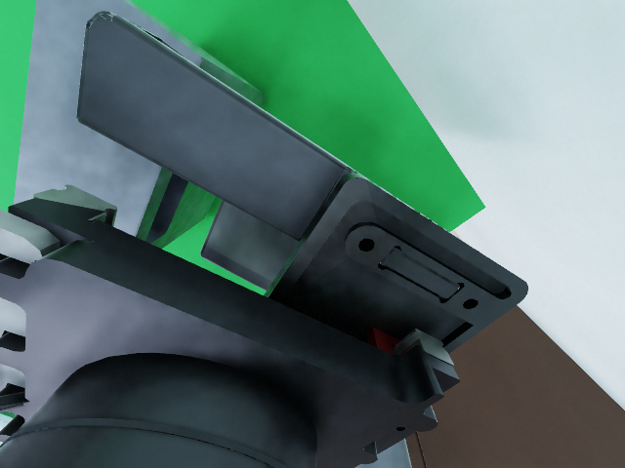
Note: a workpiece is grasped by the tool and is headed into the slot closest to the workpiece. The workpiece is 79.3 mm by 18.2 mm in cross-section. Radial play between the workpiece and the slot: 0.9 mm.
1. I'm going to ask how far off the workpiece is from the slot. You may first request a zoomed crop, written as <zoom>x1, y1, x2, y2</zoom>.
<zoom>140, 40, 380, 280</zoom>
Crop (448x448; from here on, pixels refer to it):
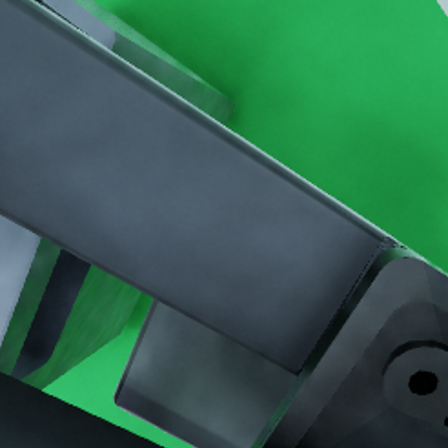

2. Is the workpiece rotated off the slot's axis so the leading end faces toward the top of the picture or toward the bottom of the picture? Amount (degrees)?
2° down

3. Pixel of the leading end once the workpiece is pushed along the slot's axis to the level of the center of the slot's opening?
(98, 269)

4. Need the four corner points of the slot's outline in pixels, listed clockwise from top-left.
(110, 124), (148, 131), (48, 362), (5, 389)

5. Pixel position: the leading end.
(156, 305)

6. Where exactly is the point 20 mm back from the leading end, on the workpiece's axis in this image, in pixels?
(211, 336)

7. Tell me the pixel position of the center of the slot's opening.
(73, 266)

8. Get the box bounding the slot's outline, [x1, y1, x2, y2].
[5, 124, 148, 389]

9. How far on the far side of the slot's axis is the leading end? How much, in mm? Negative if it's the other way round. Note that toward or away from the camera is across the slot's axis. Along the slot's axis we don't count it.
16.5

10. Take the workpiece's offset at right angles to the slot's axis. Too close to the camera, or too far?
Too far.

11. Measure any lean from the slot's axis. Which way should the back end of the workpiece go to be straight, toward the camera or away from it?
Away from the camera, by 2°.

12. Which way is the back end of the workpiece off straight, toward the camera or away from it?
Toward the camera, by 2°.

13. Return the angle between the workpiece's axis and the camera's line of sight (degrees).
77

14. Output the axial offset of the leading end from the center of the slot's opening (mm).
20.5

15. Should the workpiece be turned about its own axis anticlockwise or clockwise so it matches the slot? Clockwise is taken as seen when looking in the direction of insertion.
clockwise

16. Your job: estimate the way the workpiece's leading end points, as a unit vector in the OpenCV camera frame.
[-0.85, -0.50, -0.14]

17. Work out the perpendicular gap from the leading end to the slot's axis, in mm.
16.8
